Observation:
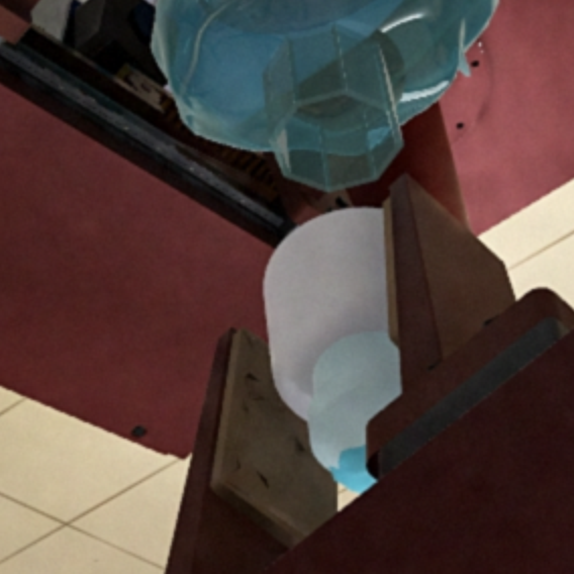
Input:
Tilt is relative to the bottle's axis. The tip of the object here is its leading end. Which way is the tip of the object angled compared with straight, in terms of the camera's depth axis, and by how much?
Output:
Away from the camera, 9°
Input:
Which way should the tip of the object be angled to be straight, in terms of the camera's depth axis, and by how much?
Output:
Toward the camera, 9°
